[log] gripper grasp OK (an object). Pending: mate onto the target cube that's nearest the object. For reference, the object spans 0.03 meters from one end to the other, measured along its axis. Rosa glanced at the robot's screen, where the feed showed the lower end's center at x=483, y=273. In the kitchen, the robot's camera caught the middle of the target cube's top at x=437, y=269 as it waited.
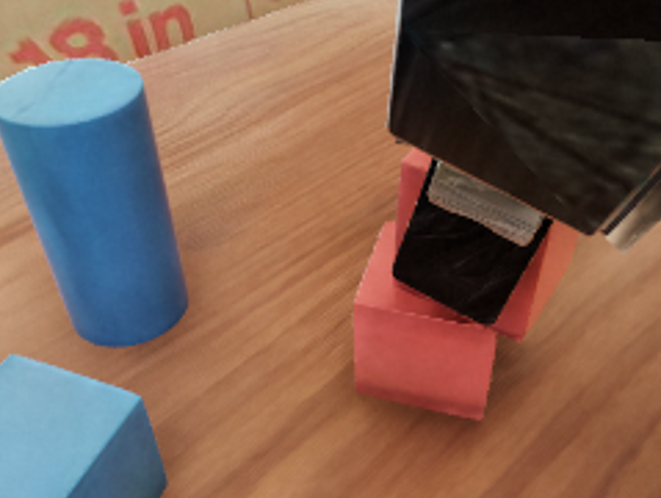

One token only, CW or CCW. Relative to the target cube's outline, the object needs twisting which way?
CCW

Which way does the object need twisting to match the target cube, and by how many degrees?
Counterclockwise, 18°
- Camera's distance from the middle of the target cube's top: 14.5 cm
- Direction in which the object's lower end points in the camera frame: [-0.05, 0.77, 0.64]

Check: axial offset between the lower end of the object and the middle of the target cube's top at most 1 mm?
Yes
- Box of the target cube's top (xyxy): [351, 218, 513, 330]
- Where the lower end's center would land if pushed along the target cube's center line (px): x=483, y=276
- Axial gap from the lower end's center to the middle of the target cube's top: 0.7 mm
